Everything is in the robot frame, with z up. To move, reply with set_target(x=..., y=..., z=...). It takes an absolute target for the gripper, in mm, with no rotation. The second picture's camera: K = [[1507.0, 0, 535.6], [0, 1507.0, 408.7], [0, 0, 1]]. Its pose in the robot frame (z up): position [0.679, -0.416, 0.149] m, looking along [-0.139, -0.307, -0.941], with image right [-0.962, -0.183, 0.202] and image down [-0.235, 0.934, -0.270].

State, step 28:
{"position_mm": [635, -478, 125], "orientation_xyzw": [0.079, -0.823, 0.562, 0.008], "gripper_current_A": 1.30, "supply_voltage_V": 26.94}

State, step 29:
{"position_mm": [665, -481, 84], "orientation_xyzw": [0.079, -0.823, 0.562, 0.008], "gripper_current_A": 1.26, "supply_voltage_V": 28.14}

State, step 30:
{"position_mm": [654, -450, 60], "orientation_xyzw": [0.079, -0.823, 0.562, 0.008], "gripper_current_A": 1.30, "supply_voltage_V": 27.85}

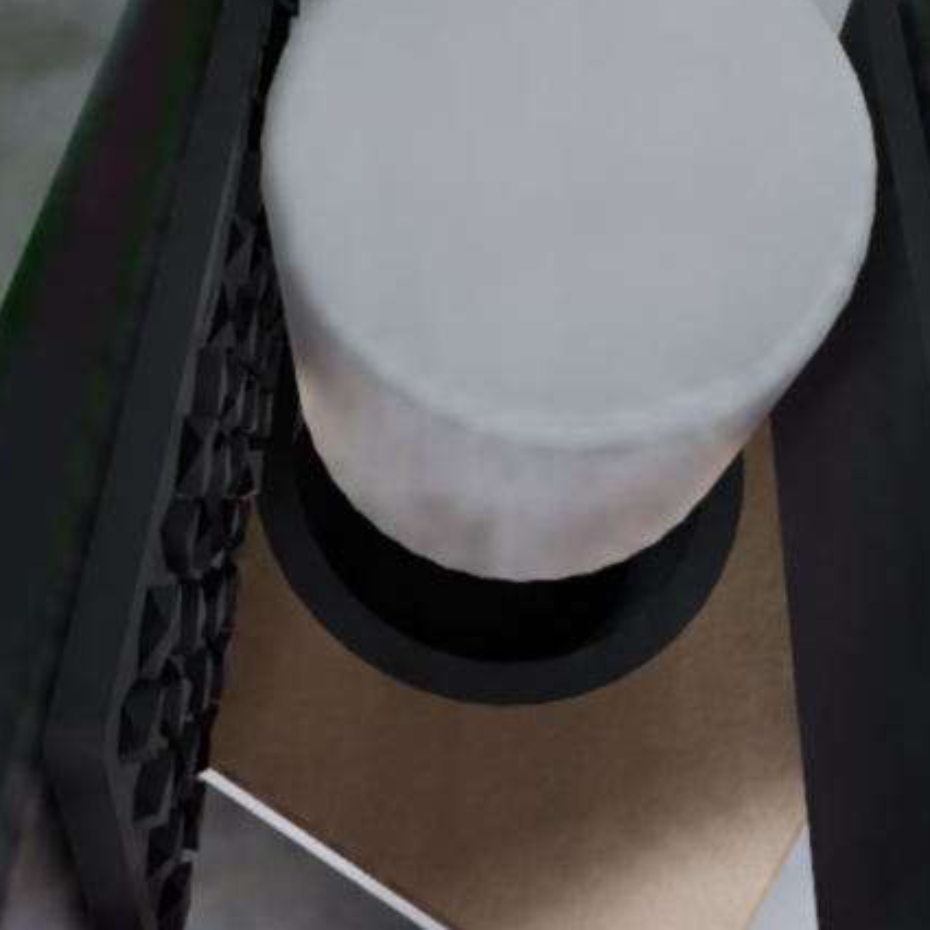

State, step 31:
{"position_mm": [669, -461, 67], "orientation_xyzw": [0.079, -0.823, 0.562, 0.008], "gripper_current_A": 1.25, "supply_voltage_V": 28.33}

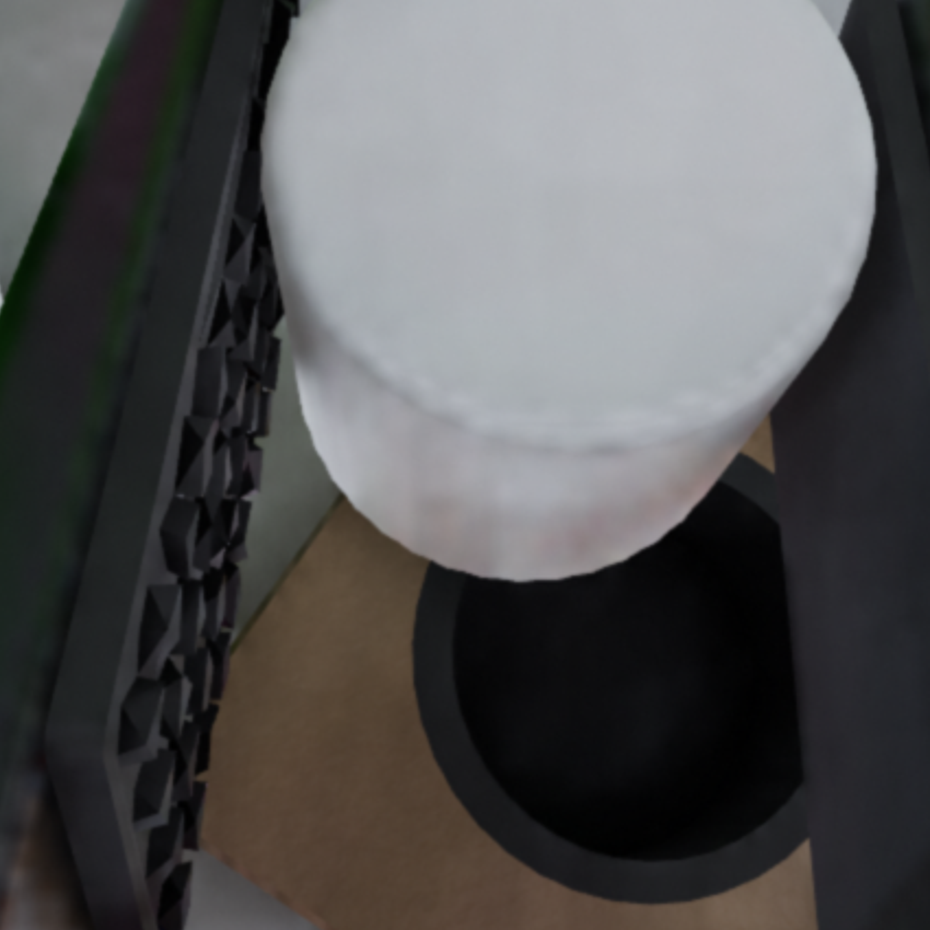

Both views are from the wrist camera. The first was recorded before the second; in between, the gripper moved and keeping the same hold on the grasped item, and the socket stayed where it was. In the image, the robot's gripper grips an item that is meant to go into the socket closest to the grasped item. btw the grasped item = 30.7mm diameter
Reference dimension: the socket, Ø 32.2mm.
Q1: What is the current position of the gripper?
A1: [669, -461, 67]
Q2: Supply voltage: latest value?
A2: 28.33 V
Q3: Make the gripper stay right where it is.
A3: set_target(x=669, y=-461, z=67)
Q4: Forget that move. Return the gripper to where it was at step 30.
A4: set_target(x=654, y=-450, z=60)
